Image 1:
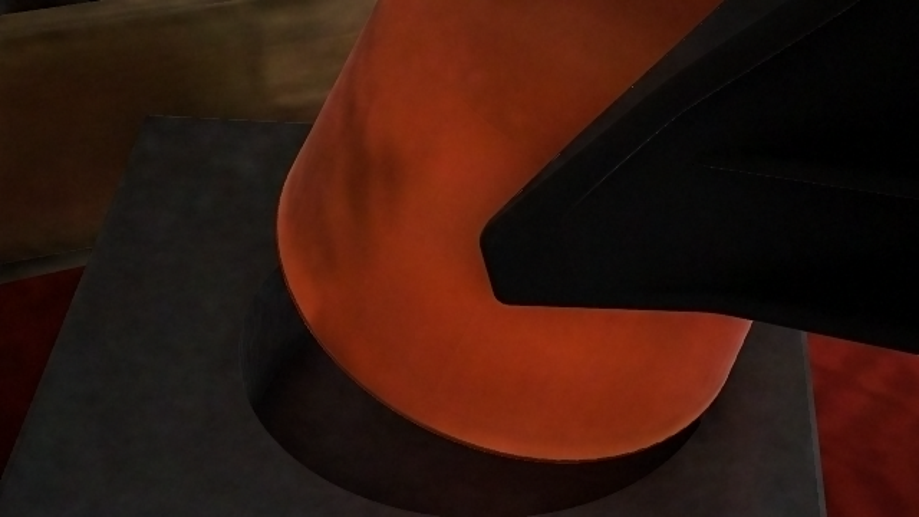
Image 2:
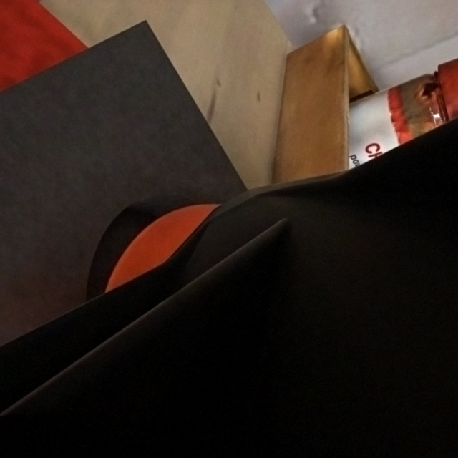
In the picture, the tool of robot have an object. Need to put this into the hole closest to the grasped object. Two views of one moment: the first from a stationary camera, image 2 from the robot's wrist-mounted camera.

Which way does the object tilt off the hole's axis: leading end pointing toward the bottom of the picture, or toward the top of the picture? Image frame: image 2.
up
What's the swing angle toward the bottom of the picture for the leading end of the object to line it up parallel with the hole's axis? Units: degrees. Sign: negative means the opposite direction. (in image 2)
5.4
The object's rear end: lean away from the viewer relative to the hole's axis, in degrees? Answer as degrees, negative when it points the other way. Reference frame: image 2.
-16.8
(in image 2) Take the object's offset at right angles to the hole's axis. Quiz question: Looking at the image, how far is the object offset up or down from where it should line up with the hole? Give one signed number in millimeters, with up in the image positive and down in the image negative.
-6.7 mm
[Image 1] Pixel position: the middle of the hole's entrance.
(478, 340)
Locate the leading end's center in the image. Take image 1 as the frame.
(512, 263)
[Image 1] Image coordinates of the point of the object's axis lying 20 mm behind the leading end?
(551, 174)
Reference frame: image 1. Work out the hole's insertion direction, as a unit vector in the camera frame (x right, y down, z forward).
[0.00, 0.78, 0.63]
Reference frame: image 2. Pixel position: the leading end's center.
(217, 323)
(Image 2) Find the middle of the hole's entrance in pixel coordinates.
(187, 305)
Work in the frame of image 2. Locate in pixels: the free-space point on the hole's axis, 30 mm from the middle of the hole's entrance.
(265, 294)
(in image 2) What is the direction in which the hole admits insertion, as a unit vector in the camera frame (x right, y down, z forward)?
[-0.79, 0.21, 0.58]
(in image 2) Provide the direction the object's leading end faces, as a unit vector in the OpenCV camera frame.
[-0.59, 0.13, 0.80]
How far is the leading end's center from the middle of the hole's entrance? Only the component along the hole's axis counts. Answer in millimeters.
11.8 mm
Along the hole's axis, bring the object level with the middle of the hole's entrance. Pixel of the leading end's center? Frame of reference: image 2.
(189, 326)
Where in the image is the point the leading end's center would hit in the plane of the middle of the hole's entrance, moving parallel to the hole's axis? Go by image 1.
(510, 321)
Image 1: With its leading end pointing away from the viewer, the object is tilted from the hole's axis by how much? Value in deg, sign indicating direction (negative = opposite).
8.6
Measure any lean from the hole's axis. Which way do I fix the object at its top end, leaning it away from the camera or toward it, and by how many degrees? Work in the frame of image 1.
Away from the camera, 8.6°
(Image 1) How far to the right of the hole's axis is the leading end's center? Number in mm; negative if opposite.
4.9
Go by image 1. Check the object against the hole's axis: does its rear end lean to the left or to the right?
right
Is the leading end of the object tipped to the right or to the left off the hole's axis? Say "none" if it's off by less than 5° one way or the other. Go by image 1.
left
